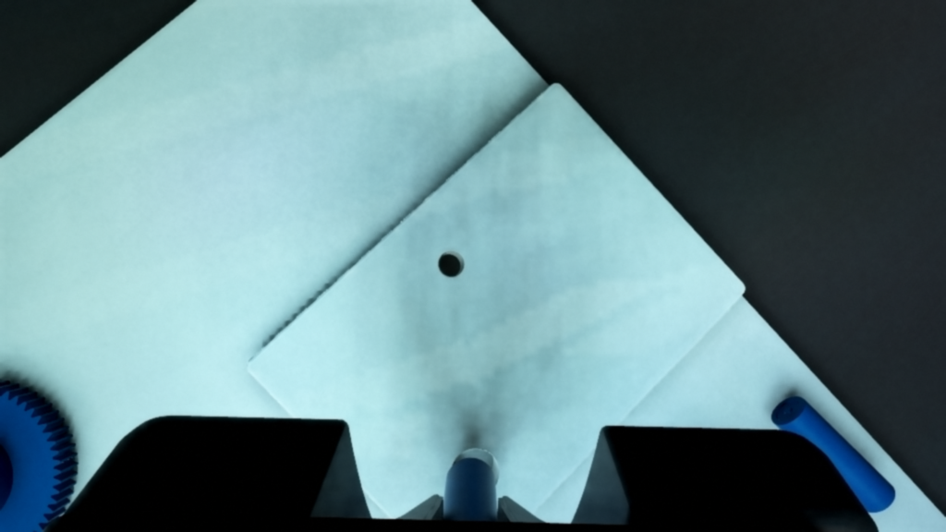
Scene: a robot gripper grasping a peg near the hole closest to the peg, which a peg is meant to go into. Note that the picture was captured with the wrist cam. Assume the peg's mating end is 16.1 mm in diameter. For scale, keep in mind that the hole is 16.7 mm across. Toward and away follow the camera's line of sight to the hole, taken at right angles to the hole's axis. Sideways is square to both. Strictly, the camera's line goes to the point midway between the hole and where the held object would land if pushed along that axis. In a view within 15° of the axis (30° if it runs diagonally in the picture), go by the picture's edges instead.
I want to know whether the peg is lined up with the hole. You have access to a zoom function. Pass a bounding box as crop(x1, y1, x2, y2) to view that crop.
crop(400, 400, 530, 530)
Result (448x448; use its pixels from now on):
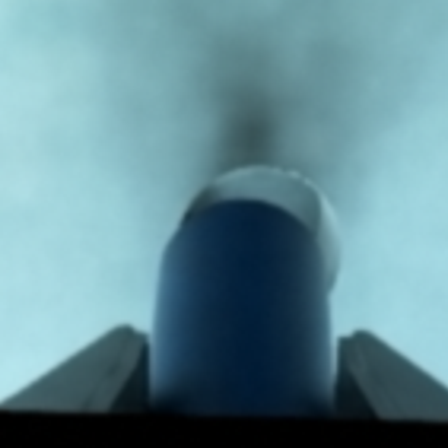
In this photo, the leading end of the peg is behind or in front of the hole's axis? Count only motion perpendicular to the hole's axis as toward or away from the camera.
In front
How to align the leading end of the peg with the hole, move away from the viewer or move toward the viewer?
Away
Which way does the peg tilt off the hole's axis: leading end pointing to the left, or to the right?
Right
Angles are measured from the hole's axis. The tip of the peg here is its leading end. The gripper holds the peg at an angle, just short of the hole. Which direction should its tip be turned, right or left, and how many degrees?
Left, 8 degrees
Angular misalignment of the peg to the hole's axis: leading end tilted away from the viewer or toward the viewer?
Toward
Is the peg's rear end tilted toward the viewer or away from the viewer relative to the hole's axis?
Away
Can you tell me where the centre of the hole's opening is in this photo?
[258, 252]
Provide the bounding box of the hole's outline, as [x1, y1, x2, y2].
[175, 167, 340, 337]
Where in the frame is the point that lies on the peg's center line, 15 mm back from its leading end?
[241, 351]
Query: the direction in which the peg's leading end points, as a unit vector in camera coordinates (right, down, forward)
[0.00, -0.04, 1.00]
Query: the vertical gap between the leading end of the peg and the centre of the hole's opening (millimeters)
11.1
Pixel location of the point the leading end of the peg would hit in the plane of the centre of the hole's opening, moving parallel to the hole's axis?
[230, 245]
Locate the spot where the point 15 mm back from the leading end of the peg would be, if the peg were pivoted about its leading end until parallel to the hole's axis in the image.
[261, 334]
